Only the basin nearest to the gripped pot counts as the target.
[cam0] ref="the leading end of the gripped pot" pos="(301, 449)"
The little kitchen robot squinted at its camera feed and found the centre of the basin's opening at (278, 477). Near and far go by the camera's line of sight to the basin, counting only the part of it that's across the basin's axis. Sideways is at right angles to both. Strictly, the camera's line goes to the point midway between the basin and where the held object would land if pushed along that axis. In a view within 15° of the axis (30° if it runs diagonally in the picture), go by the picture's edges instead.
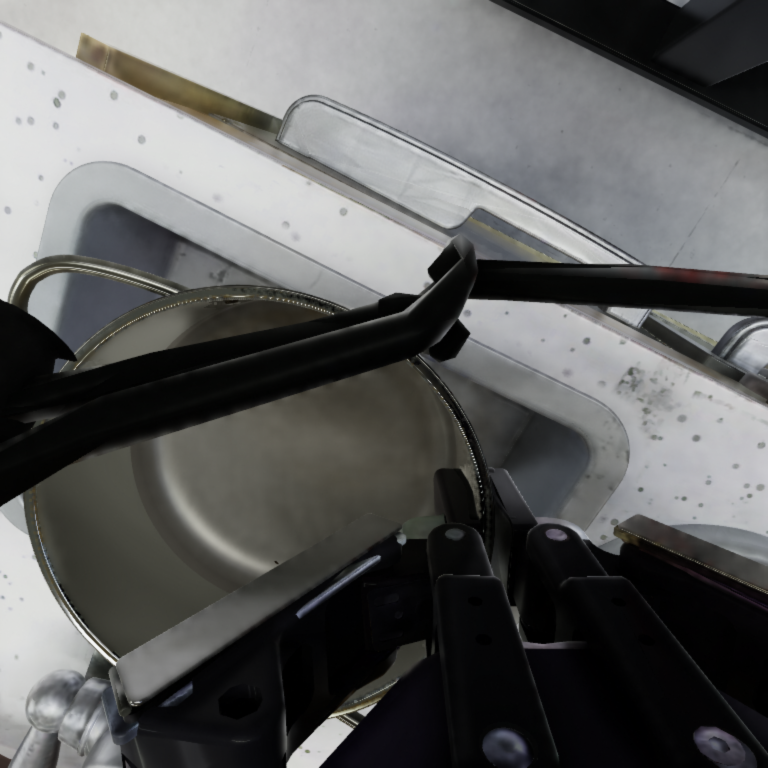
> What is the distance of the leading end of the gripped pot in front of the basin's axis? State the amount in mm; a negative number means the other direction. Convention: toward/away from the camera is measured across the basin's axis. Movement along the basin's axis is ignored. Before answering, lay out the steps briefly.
Leading end at (301, 449), basin at (278, 477)
Gap along the axis ≈ 25.3 mm
Pushed straight in, it lands at (317, 422)
Its miss has a component of 66.6 px toward the viewer
Scale that way ≈ 2.03 px/mm
Offset = 66.6 / 2.03 = 32.8 mm
So: +32.8
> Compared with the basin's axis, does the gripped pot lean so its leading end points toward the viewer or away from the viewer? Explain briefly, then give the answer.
Leading end at (301, 449)
50 mm back along its center line: (263, 508)
If it were straight, that would be at (256, 523)
The difference has a component of 15.2 px toward the viewer
At about 2.84 px/mm, that's 15.2 / 2.84 = 5.4 mm
Its tail end leans asin(5.4 / 50) = 6° that way, so its leading end points away from the viewer
So: Away
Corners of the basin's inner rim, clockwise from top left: (87, 187), (608, 444), (426, 701), (8, 504)
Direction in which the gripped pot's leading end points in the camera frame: [0.08, -0.24, 0.97]
